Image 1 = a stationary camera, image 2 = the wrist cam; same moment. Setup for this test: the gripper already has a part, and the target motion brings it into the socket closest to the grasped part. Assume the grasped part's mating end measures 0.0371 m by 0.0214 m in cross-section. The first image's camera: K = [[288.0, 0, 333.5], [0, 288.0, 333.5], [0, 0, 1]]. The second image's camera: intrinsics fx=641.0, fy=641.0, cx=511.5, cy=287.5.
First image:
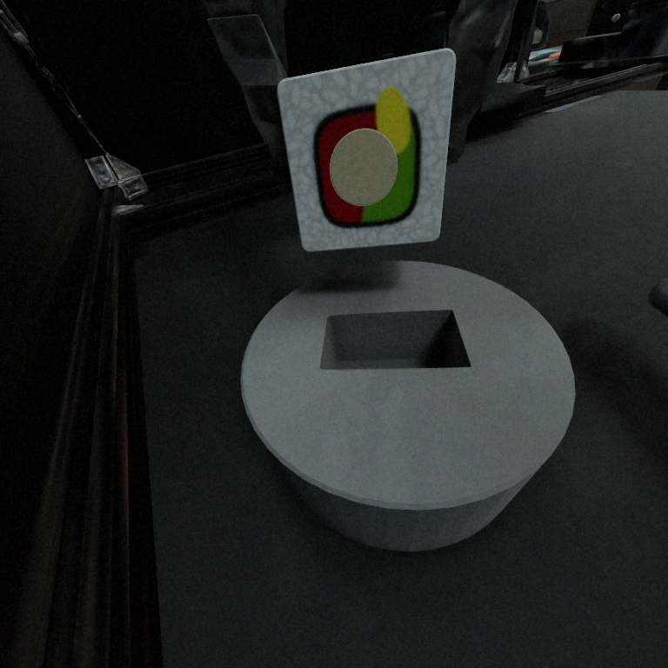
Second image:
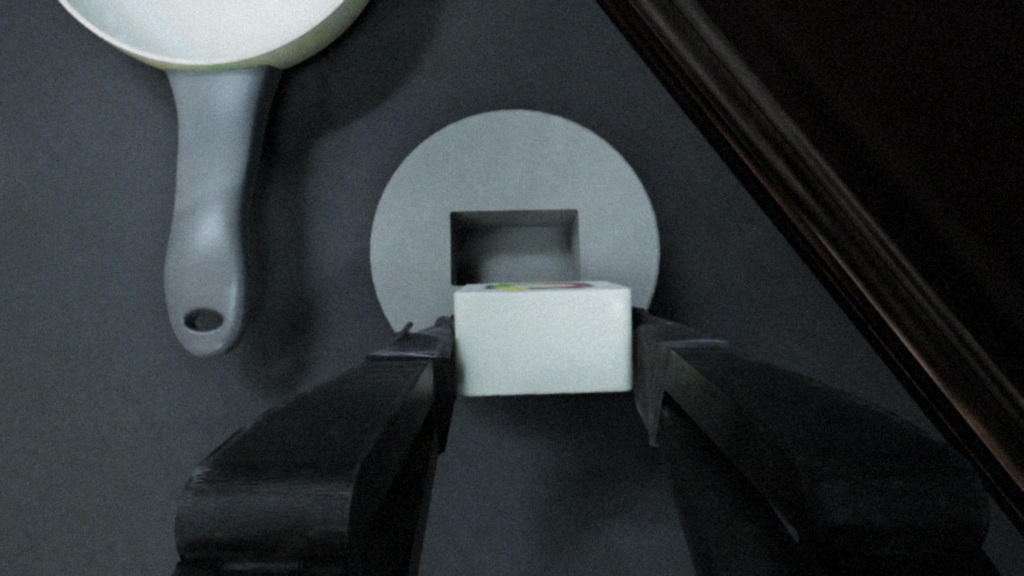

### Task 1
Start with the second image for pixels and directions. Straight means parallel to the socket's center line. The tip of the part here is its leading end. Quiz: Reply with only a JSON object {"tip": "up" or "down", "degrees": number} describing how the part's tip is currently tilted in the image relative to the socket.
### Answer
{"tip": "up", "degrees": 11}
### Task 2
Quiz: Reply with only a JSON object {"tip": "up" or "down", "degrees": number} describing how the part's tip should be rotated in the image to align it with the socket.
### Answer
{"tip": "down", "degrees": 11}
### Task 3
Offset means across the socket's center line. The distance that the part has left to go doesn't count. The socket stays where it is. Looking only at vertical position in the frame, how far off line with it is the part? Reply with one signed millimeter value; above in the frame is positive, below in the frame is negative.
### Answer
-23.6 mm
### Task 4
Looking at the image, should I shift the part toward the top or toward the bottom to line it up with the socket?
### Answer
Shift it toward the top of the image.
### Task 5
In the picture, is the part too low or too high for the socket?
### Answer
It's too low in the picture.
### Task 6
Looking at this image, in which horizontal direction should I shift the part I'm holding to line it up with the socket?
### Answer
To the left.
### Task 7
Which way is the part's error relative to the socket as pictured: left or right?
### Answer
Right
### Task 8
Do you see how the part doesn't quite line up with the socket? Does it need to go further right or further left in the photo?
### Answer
It needs to go further left.
